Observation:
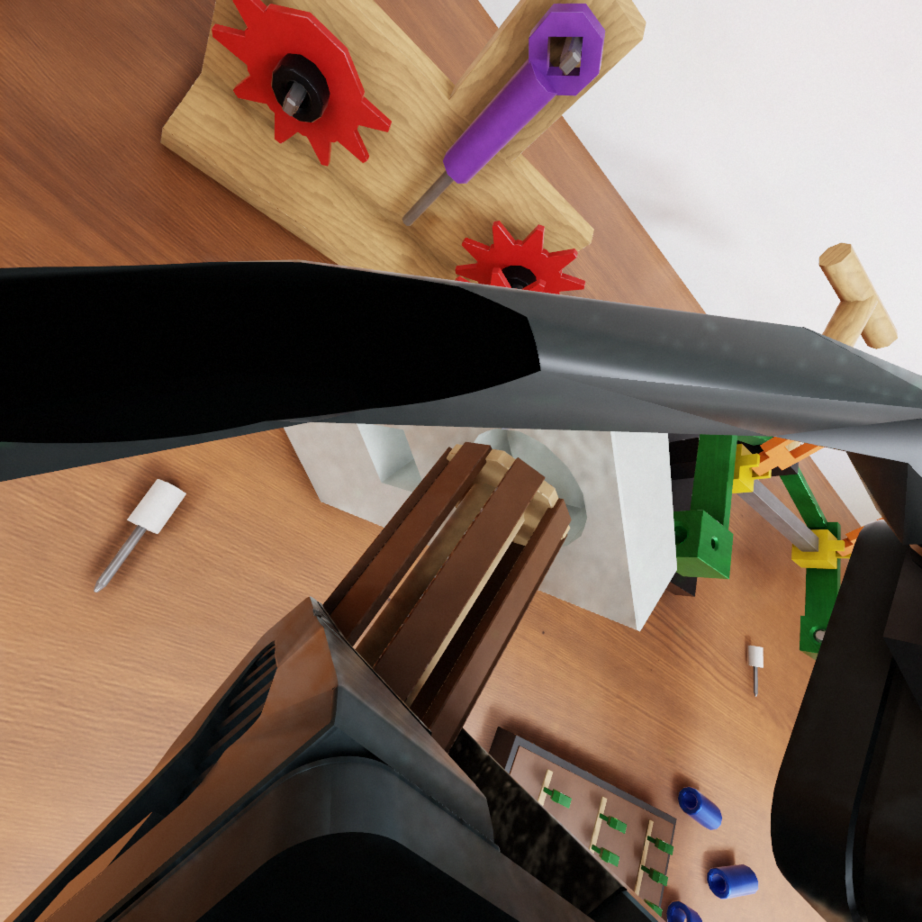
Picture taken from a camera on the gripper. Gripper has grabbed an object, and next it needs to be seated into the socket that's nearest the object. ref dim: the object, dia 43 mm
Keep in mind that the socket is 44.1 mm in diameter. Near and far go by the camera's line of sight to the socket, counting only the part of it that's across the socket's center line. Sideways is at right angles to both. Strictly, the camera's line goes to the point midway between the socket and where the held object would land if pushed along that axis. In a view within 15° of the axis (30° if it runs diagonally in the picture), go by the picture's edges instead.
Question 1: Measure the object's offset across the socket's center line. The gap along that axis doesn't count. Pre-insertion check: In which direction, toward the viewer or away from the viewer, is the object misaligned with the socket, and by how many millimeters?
Toward the viewer, 4.1 mm

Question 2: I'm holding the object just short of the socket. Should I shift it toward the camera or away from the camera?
I should shift it away from the camera.

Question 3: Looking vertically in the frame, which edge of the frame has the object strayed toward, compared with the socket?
The top edge

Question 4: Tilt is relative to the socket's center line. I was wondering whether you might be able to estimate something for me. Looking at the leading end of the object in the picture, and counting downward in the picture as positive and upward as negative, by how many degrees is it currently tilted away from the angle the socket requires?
-11°

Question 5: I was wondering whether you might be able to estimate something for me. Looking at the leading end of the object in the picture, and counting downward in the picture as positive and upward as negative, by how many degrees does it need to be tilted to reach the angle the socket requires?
+11°

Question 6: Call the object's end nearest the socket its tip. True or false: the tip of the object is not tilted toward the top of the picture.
False
